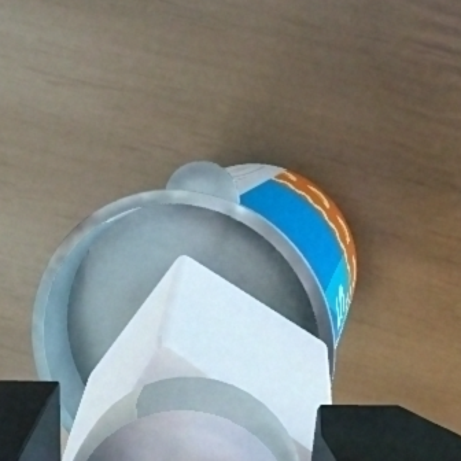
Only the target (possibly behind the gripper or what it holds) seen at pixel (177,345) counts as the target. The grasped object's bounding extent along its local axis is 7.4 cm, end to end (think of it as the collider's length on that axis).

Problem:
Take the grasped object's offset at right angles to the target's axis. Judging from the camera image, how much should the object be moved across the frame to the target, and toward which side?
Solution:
9 mm toward the left

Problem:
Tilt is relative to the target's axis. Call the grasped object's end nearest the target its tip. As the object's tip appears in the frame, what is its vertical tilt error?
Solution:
Tip tilted down

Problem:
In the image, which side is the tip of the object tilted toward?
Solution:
Left

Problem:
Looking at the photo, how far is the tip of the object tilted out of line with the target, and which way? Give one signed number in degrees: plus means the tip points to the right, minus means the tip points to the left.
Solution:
-12°

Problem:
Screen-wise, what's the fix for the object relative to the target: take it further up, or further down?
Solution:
Take it further up on the screen.

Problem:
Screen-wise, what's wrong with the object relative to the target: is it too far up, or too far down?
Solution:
It's too far down on the screen.

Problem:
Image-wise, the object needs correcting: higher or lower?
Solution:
Higher
